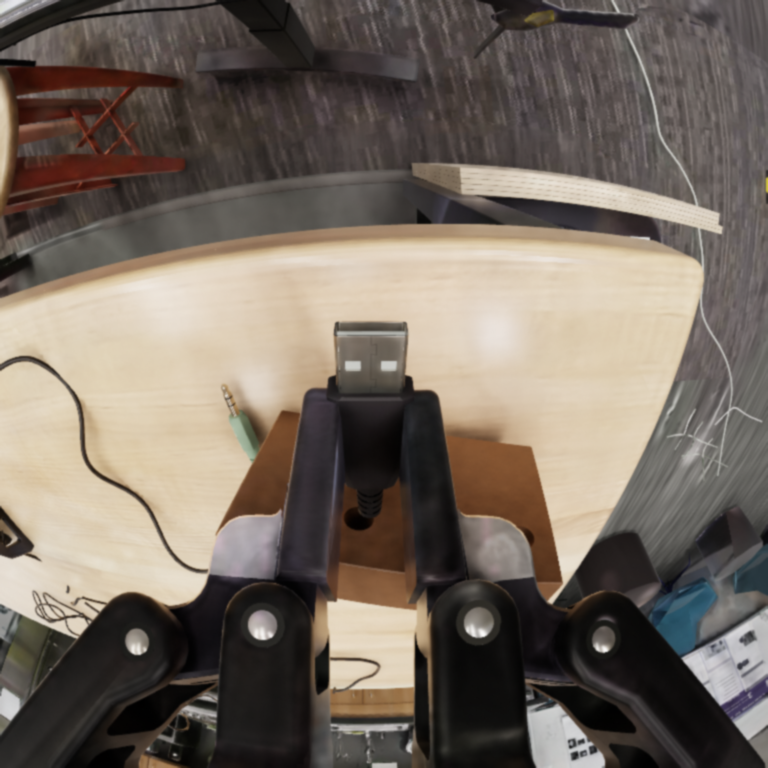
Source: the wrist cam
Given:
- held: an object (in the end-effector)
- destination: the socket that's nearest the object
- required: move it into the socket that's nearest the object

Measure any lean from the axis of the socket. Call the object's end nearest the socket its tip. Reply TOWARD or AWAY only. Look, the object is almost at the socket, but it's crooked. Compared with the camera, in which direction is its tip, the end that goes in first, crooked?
AWAY
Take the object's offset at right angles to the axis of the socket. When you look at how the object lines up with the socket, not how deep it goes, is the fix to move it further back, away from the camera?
Yes
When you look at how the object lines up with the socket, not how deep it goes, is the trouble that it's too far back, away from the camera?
No
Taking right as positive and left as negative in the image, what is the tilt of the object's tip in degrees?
3°
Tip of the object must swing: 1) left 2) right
1
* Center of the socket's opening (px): (358, 518)
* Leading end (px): (369, 508)
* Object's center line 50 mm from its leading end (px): (370, 362)
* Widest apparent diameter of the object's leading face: 24 px
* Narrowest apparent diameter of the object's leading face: 20 px
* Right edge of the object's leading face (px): (381, 509)
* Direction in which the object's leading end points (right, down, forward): [-0.03, 0.75, 0.66]
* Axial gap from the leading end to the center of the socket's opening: 1.3 cm
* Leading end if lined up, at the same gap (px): (361, 491)
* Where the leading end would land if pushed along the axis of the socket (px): (366, 534)
